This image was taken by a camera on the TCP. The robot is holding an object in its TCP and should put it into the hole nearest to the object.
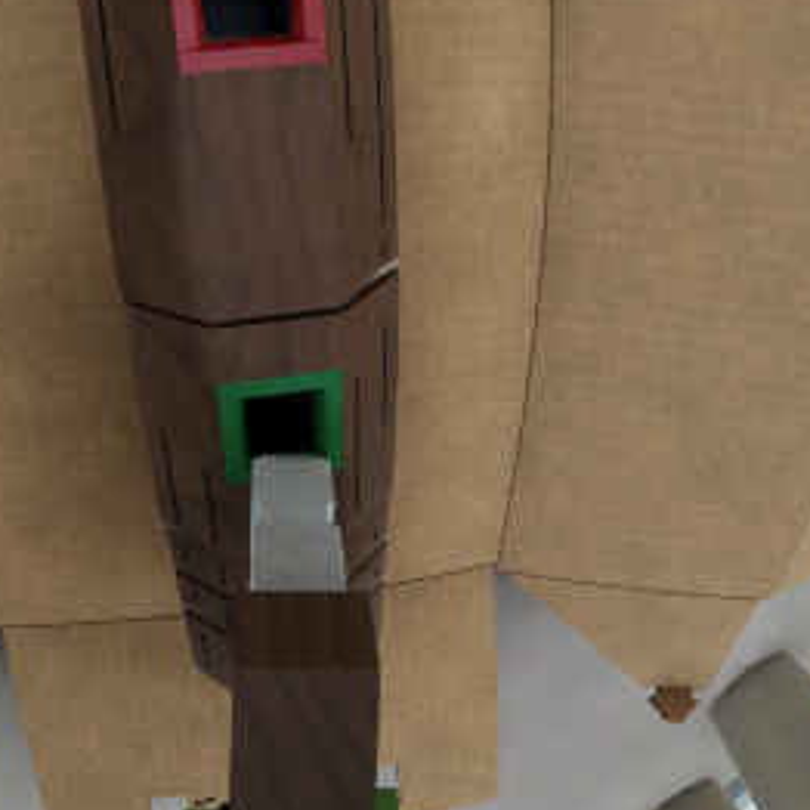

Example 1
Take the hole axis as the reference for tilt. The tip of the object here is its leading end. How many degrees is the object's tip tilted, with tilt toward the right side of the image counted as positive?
7°
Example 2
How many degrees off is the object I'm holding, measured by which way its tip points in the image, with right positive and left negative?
7°
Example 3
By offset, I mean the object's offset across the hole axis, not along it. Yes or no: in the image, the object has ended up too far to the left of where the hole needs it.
Yes
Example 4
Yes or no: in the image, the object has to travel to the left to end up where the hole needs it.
No
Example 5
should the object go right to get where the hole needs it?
yes
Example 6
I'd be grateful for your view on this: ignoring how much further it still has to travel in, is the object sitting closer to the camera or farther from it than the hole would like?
farther
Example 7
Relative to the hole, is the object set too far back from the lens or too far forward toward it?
Too far back from the lens, 4.0 mm.
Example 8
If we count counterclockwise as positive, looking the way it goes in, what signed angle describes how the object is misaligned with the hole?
-6°
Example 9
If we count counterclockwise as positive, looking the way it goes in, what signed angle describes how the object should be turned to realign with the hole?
6°
